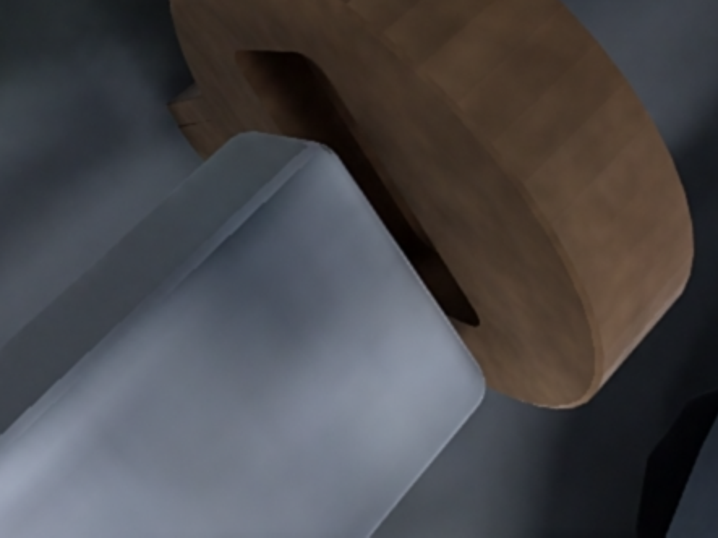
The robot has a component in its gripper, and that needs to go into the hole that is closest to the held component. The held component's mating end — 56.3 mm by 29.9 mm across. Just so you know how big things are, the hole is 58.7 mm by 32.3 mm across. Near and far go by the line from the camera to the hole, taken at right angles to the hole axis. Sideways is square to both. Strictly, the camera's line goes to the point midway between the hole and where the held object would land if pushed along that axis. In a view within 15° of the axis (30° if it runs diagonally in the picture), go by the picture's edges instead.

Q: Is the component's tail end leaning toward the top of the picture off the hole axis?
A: No

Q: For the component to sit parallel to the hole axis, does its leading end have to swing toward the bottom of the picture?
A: Yes

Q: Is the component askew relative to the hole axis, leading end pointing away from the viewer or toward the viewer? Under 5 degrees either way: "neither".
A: neither

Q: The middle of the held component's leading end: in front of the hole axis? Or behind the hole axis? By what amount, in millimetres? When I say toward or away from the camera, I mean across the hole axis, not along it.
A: In front, 0.3 mm
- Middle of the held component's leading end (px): x=371, y=250
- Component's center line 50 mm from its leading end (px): x=151, y=480
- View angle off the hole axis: 71.4 degrees
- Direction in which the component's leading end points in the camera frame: [0.70, -0.62, 0.36]
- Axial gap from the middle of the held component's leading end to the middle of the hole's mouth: 5.4 mm
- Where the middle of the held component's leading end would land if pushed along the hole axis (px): x=393, y=229
